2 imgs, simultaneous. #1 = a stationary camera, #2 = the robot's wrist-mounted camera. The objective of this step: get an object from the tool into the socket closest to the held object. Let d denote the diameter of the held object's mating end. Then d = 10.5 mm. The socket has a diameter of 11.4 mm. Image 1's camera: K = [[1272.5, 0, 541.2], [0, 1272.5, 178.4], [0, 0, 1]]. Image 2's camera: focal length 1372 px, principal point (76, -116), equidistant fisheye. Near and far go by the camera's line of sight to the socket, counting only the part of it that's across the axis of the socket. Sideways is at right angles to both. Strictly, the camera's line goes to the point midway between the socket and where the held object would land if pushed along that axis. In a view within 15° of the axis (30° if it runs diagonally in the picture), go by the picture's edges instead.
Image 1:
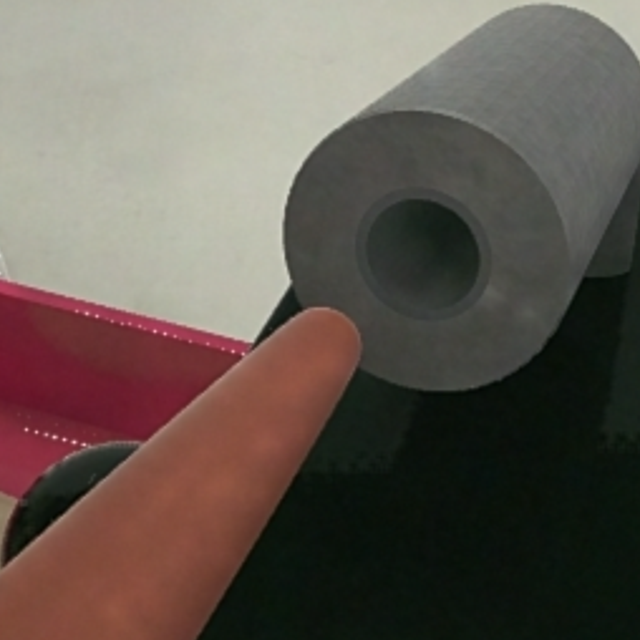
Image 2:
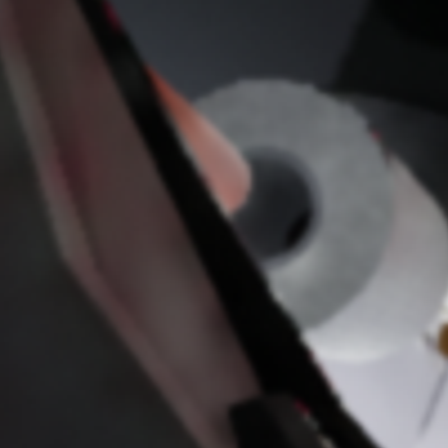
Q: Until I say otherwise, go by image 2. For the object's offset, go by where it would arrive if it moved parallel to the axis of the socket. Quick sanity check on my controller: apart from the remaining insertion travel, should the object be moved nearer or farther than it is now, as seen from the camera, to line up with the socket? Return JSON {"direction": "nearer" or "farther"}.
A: {"direction": "farther"}
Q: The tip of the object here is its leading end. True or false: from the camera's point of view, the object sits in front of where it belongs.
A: True
